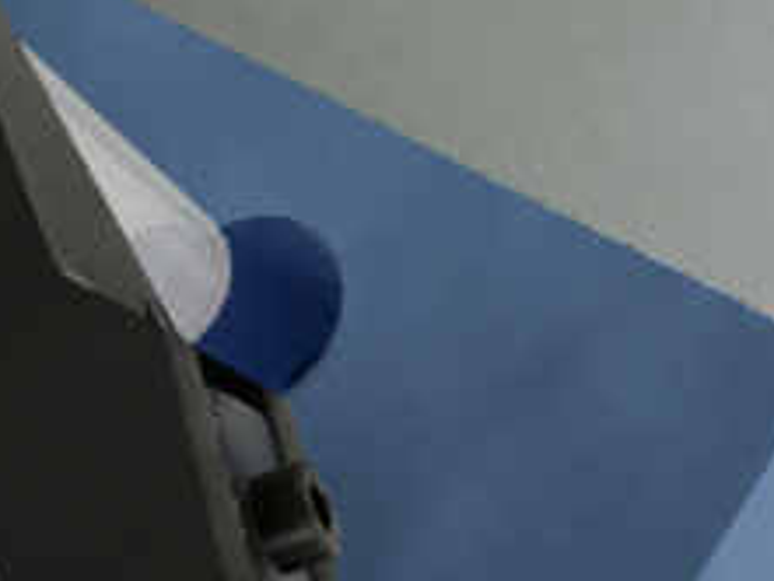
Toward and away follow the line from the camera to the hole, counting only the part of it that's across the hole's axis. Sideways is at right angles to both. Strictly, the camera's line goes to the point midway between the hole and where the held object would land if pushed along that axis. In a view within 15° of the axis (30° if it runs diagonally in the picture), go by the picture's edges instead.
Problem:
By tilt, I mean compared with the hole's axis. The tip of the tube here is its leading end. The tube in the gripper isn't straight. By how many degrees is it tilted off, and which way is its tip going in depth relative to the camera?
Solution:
5°, tip away from the camera
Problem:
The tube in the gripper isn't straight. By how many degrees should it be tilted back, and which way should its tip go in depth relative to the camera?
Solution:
5°, tip toward the camera
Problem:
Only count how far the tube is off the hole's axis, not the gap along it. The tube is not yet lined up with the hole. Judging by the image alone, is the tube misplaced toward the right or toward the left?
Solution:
Toward the left
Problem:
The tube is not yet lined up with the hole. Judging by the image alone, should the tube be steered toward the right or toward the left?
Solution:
Toward the right
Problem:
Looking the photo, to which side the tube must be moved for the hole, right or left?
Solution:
Right
